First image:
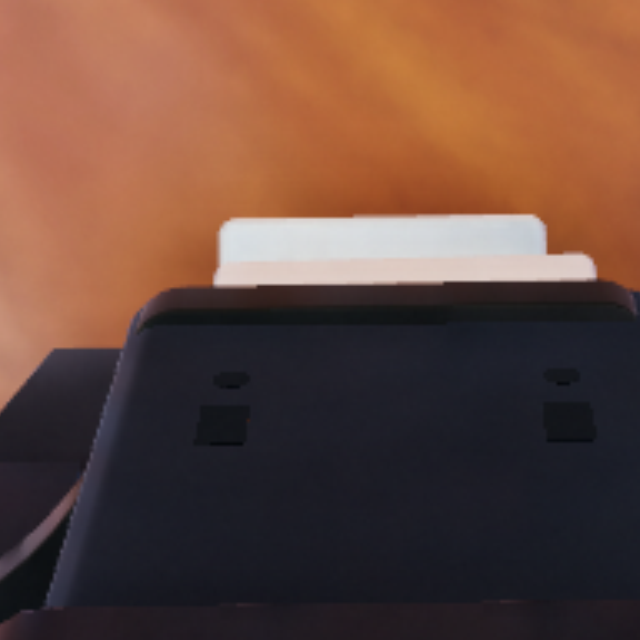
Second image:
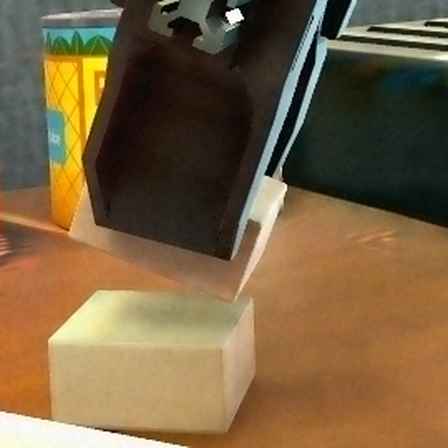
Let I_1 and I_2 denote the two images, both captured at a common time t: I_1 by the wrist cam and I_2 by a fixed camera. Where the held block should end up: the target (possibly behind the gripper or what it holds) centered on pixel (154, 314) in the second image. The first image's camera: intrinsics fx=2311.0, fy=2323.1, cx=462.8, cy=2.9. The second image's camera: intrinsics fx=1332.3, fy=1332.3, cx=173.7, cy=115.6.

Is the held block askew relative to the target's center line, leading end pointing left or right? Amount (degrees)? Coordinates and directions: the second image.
left, 21°
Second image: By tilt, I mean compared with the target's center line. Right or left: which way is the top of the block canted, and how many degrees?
Right, 21 degrees
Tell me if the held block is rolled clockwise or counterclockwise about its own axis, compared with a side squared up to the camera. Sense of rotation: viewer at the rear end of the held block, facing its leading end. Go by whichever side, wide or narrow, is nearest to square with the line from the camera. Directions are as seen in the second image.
clockwise
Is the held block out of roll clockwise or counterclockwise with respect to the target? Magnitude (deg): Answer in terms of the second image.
counterclockwise, 1°
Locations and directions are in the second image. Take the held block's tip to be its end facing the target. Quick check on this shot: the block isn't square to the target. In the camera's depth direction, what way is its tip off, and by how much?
Away from the camera, 5°
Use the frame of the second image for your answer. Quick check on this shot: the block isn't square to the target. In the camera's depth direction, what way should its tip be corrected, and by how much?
Toward the camera, 5°
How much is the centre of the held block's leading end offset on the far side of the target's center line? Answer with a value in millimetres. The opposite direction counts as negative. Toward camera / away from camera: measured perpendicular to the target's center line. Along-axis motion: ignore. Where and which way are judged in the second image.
2
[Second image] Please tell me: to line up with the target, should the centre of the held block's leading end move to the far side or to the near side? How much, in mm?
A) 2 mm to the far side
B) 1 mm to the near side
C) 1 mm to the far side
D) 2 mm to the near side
D
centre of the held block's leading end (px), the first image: (408, 420)
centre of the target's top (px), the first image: (383, 385)
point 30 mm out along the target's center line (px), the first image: (375, 398)
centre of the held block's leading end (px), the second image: (169, 247)
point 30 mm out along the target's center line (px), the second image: (146, 144)
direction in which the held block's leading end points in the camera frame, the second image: [-0.32, 0.92, 0.22]
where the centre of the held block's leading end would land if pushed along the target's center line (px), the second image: (171, 311)
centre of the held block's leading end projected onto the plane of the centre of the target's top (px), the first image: (409, 414)
